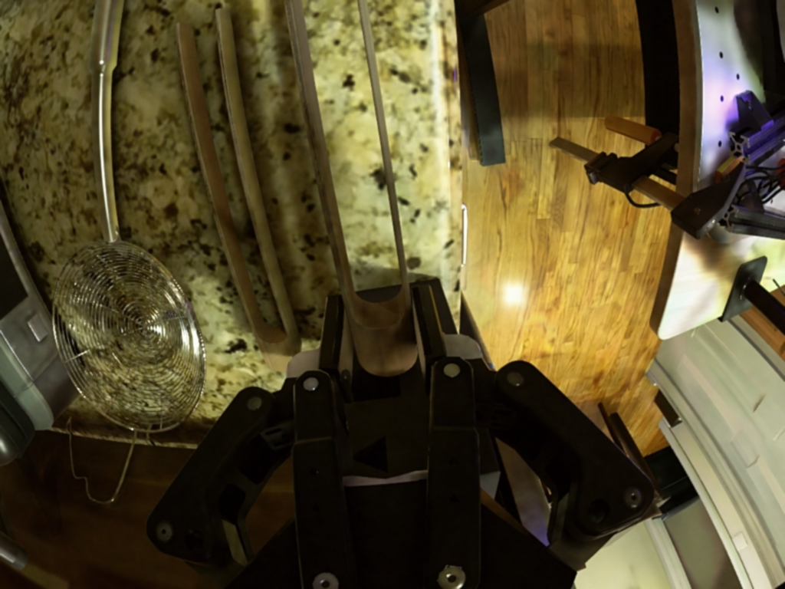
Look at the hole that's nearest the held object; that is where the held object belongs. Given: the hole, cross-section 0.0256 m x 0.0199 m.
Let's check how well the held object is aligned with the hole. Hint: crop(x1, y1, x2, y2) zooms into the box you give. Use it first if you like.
crop(270, 160, 560, 450)
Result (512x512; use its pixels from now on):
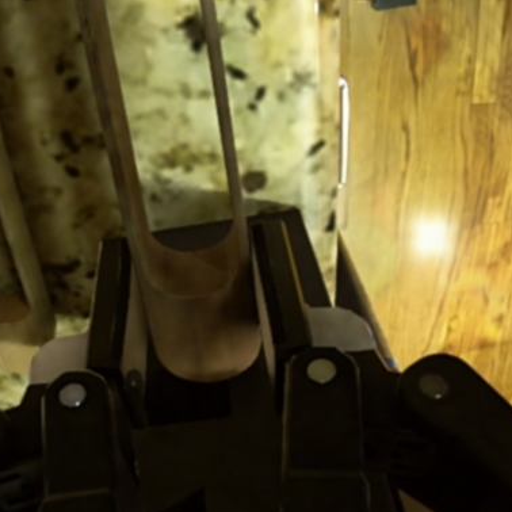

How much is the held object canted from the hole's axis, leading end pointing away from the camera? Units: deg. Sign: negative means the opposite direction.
-1

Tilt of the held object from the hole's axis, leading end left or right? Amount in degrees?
Left, 1°

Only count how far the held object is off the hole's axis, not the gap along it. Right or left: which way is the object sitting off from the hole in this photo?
right

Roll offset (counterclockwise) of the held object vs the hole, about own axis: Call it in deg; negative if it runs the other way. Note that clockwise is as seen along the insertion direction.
-1

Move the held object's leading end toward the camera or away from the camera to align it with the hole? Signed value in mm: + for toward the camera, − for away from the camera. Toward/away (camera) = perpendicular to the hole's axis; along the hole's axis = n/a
2.7

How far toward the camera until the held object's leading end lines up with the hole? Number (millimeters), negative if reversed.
2.7
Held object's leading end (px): [213, 356]
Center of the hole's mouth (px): [179, 393]
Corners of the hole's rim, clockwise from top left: [132, 373], [225, 360], [231, 416], [129, 429]
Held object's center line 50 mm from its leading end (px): [180, 181]
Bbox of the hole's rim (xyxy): [129, 360, 231, 429]
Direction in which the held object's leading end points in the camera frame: [0.13, 0.84, 0.53]
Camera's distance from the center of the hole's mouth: 16.2 cm
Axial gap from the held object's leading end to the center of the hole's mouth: 7.7 mm
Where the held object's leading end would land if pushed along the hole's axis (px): [217, 377]
